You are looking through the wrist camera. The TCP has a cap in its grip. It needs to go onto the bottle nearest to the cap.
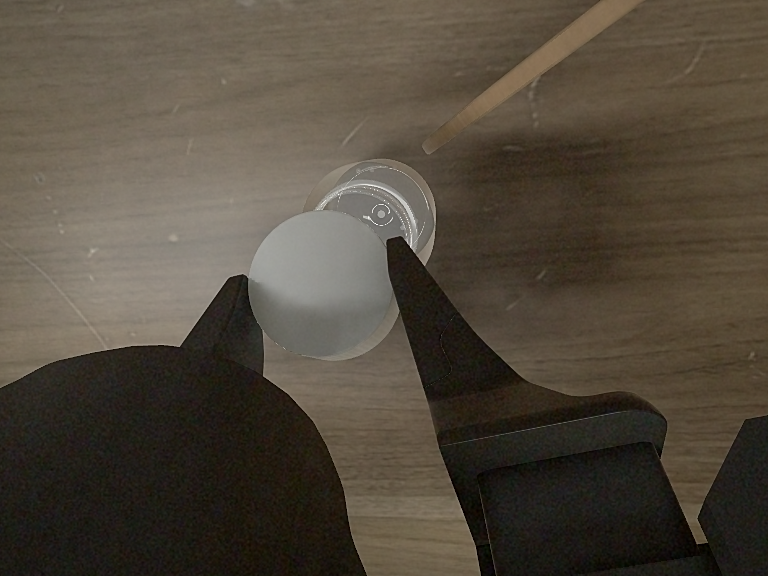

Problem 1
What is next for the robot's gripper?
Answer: Tilt the cap's tail end 3° to the right and 23° toward the bottom of the picture, pivoting on its leading end. Shift the cap 4.1 mm to the right and 11.5 mm toward the top of the picture. Then slide it straight on.
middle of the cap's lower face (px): (335, 292)
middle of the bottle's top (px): (356, 243)
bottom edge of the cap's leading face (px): (330, 360)
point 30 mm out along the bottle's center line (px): (339, 263)
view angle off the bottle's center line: 12°
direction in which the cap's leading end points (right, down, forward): [0.13, 0.16, 0.98]
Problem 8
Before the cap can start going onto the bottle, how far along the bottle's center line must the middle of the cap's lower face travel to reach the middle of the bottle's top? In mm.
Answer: Can't tell exactly from nearly end-on: roughly 0 to 18 mm. A side view would help.
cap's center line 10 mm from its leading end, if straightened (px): (328, 302)
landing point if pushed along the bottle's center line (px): (343, 281)
